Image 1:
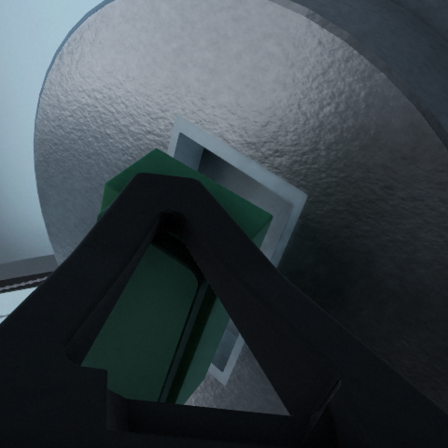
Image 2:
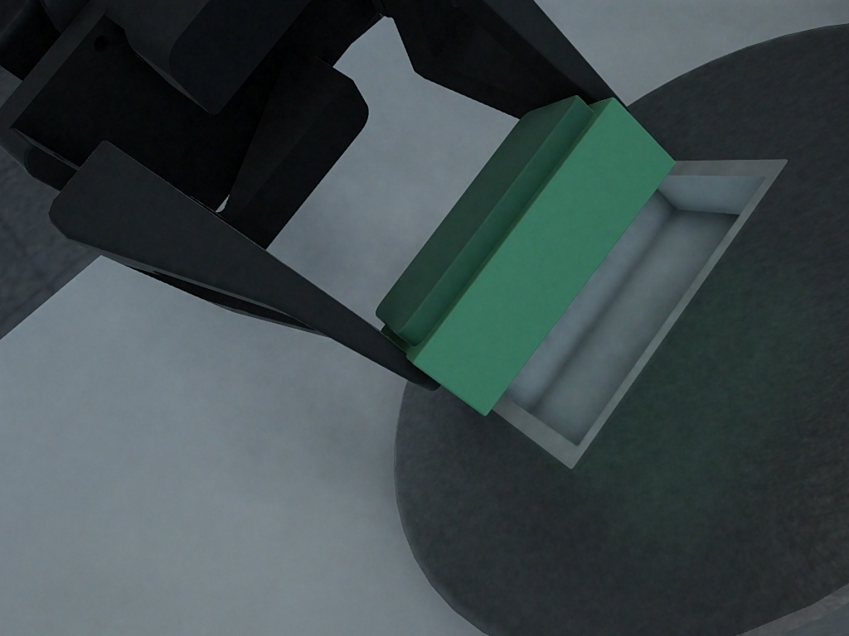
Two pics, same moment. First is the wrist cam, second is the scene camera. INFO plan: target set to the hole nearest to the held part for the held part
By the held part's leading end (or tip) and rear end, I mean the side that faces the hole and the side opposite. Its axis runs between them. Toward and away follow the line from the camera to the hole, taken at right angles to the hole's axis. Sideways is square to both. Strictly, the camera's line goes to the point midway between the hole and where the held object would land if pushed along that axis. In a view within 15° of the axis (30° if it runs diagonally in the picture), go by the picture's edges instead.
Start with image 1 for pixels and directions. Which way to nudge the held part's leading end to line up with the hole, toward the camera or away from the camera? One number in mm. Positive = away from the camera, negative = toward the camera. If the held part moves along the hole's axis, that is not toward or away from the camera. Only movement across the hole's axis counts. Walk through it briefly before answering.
Image 1: leading end at x=182, y=273, hole at x=202, y=260
Image 2: leading end at x=546, y=280, hole at x=615, y=293
Let g be the gap along the axis, d the offset away from image 1's camera, and s the offset downward in image 1
s ≈ -0.3 mm
In image 1 it looks 6.3 mm out along the axis: 0.76 g + 0.65 d = 6.3
In image 2 it looks 8.2 mm across the axis (down is positive): -0.99 d - 0.14 s = 8.2
Solving: g = 15.3 mm, d = -8.2 mm
=> 8.2

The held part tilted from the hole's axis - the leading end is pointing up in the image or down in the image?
up

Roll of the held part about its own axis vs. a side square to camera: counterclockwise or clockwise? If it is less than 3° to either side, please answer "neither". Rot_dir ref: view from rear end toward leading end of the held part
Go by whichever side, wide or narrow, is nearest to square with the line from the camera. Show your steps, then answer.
Across its leading end, its midline runs from x=133, y=241 to x=234, y=308
Square to the camera, that would run from x=139, y=229 to x=226, y=319
So it's rolled about 19° counterclockwise
=> counterclockwise

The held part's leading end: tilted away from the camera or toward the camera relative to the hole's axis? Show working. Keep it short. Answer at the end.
Leading end at x=182, y=273
20 mm back along its center line: x=135, y=318
If it were straight, that would be at x=128, y=311
The difference has a component of 1.7 px toward the camera
At about 2.28 px/mm, that's 1.7 / 2.28 = 0.7 mm
Its rear end leans asin(0.7 / 20) = 2° that way, so its leading end points away from the camera
=> away

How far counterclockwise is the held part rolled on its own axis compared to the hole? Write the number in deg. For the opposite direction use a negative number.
-1
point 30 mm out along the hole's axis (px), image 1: x=129, y=312
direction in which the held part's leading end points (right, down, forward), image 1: [0.62, -0.43, 0.66]
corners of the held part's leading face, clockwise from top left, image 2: x=594, y=171, x=677, y=162, x=485, y=417, x=439, y=375
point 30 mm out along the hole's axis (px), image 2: x=531, y=213
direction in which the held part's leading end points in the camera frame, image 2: [0.75, 0.58, 0.31]
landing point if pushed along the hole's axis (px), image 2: x=588, y=317
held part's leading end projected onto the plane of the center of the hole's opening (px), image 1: x=218, y=248
